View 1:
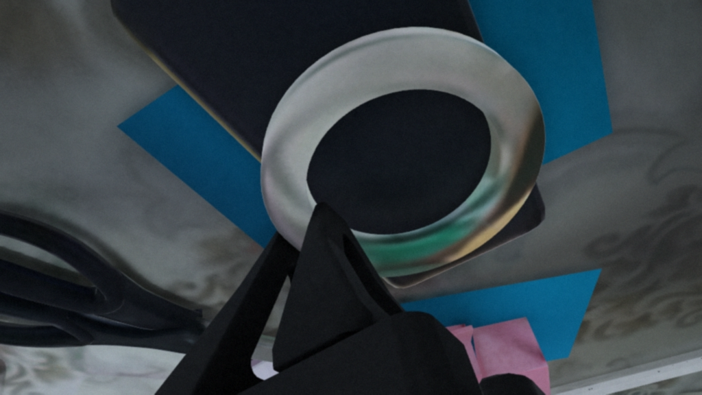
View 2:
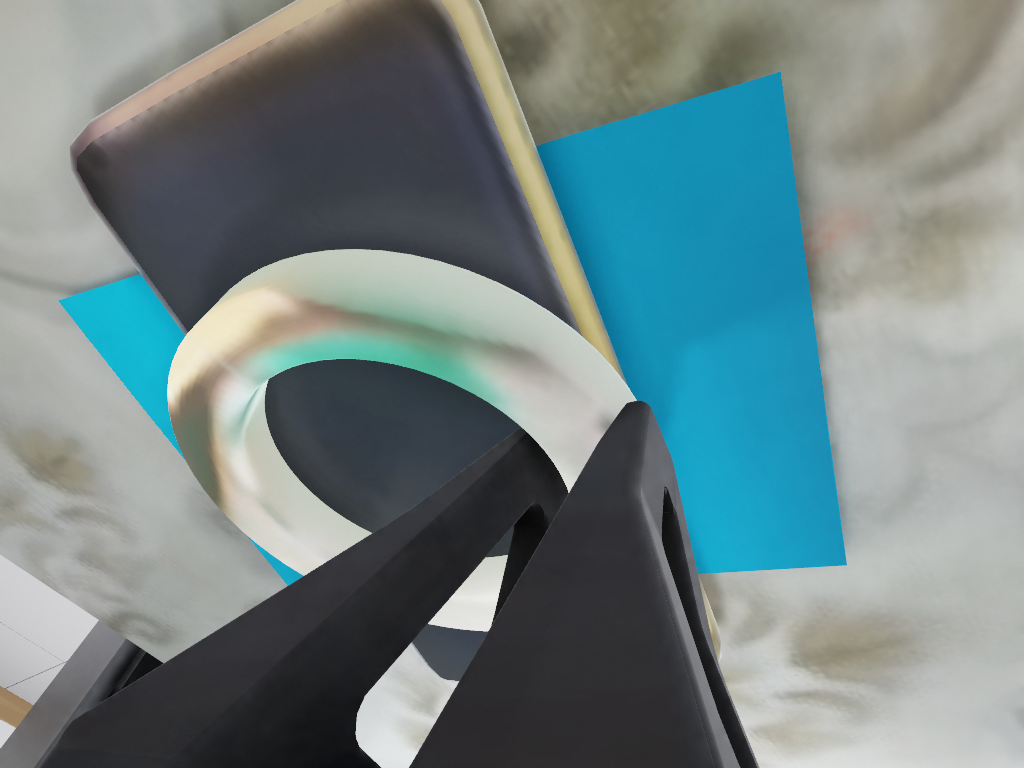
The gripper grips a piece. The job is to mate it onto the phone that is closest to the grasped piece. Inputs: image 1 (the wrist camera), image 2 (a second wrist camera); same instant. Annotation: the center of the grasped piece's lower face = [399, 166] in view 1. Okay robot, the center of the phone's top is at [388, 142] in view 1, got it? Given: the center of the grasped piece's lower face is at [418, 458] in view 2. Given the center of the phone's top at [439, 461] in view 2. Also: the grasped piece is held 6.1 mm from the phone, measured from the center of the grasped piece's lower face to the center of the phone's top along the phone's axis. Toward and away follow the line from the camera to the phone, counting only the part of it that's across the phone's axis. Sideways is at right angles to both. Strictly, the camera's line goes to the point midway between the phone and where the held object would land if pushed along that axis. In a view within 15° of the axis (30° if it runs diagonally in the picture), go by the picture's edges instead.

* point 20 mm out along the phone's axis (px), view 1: [399, 179]
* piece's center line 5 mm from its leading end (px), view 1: [402, 174]
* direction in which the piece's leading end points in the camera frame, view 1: [-0.12, -0.62, 0.78]
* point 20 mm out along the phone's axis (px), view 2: [409, 535]
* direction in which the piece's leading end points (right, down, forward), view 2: [0.23, -0.65, 0.72]
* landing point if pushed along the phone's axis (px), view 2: [427, 437]
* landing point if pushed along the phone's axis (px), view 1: [396, 155]
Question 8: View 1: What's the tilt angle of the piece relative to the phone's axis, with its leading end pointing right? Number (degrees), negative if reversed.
-3
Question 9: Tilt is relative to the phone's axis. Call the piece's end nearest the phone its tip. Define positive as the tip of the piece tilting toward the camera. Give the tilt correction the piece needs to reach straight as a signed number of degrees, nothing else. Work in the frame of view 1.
4
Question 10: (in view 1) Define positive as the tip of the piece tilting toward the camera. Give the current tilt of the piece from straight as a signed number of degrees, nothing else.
-4
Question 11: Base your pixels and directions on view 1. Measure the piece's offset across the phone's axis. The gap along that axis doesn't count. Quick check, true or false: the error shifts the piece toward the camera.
False
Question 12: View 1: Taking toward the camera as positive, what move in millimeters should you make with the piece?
7 mm
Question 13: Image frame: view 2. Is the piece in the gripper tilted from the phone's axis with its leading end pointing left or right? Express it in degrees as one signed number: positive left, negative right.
-1
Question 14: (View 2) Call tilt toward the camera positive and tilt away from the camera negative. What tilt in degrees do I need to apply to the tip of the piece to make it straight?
-4°
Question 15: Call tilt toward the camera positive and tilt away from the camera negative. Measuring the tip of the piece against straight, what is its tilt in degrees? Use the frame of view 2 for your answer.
+4°
